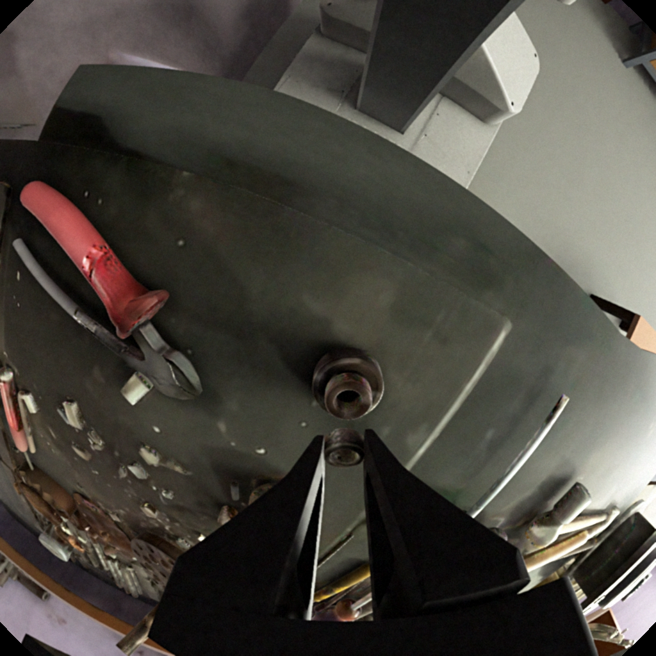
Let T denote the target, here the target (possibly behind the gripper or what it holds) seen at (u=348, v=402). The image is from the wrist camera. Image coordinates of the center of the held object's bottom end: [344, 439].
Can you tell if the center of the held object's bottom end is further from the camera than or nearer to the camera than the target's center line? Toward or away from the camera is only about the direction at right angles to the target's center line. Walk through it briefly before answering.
Leading end at [344, 439], target at [348, 402]
Gap along the axis ≈ 9.4 mm
Pushed straight on, it lands at [343, 424]
Its miss has a component of 22.1 px further from the camera
Scale that way ≈ 1.96 px/mm
Offset = 22.1 / 1.96 = 11.3 mm
Answer: further
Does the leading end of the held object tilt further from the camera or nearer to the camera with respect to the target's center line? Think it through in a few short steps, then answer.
If it were straight, the held object would be seen about 41° from end-on
It's seen about 53° from end-on
Its tail end leans 53 - 41 = 12° further from the camera, so its leading end points nearer to the camera
Answer: nearer
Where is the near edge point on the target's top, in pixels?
[347, 381]
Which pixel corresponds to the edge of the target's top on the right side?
[372, 400]
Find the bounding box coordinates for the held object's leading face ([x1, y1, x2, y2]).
[323, 426, 364, 450]
